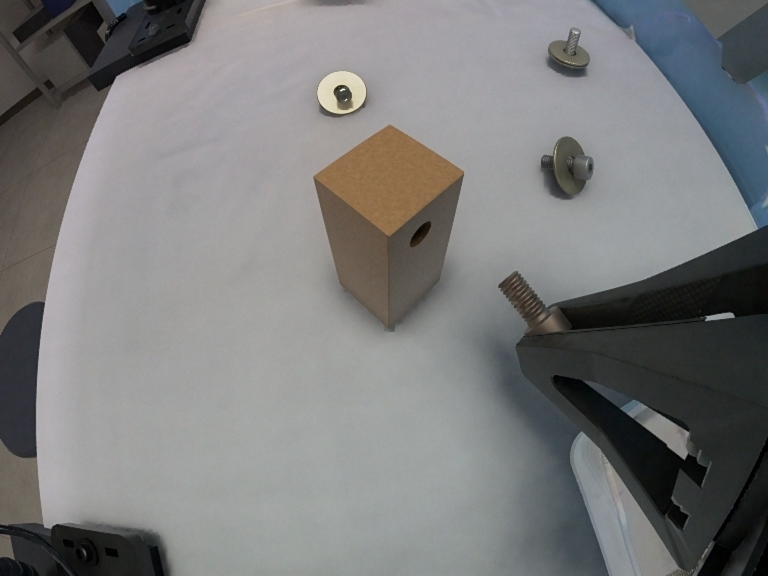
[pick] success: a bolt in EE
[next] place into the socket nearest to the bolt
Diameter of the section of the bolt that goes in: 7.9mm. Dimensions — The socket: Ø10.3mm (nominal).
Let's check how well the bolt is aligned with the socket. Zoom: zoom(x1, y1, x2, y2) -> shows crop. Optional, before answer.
zoom(330, 130, 580, 380)
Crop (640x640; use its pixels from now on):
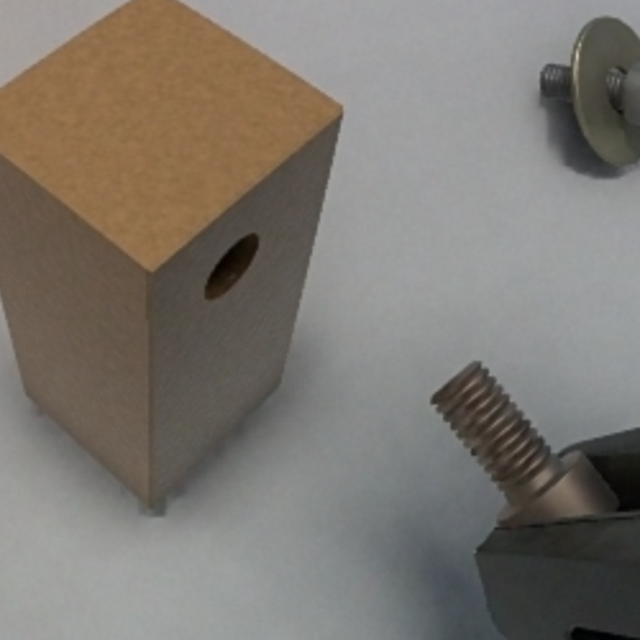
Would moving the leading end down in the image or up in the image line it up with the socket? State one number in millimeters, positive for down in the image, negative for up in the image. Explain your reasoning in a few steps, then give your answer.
Leading end at x=452, y=378, socket at x=232, y=267
Gap along the axis ≈ 30.0 mm
Pushed straight in, it lands at x=260, y=227
Its miss has a component of 48.4 px up in the image
Scale that way ≈ 8.03 px/mm
Offset = 48.4 / 8.03 = 6.0 mm
=> 6.0
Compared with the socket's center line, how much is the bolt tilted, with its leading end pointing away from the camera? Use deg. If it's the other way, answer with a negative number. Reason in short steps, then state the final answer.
If it were straight, the bolt would be seen about 85° from end-on
It's seen about 91° from end-on
Its tail end leans 91 - 85 = 6° farther from the camera, so its leading end points closer to the camera
=> -6
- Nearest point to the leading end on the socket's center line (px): x=421, y=419
